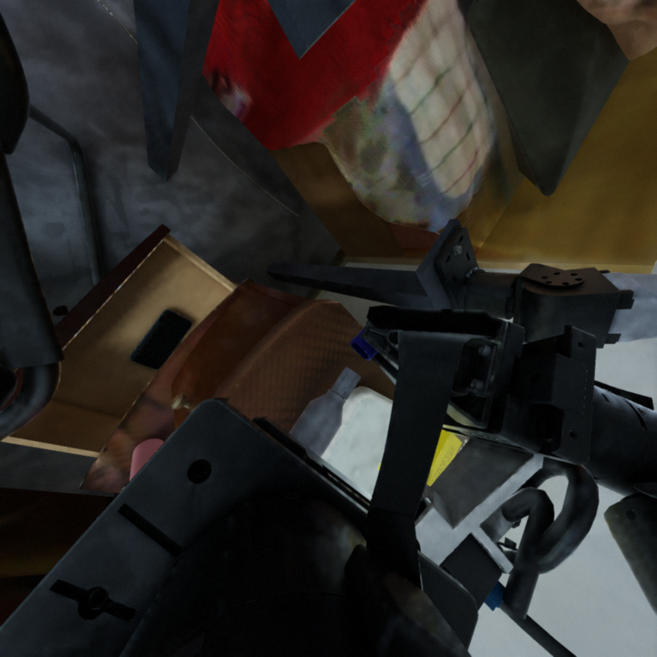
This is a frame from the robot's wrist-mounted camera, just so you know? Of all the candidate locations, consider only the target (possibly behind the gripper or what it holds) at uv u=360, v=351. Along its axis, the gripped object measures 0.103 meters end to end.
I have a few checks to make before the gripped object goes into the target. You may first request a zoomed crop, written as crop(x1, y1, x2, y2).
crop(280, 310, 420, 450)
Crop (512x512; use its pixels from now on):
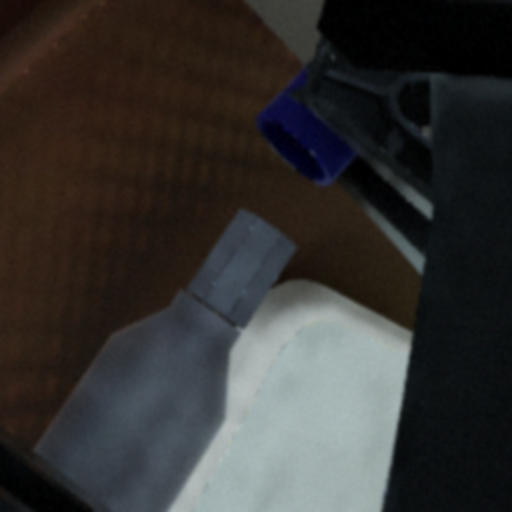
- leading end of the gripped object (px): (267, 229)
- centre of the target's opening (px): (292, 150)
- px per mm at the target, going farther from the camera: 1.5
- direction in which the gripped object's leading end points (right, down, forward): [0.57, -0.79, 0.23]
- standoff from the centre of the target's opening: 11 mm
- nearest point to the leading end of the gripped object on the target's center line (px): (252, 193)
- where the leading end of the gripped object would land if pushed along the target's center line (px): (304, 188)
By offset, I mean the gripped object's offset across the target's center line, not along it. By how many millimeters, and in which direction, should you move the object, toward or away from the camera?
14 mm toward the camera
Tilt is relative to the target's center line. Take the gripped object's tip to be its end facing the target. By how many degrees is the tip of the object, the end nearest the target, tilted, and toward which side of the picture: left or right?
9° to the left
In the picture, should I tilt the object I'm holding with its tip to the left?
No
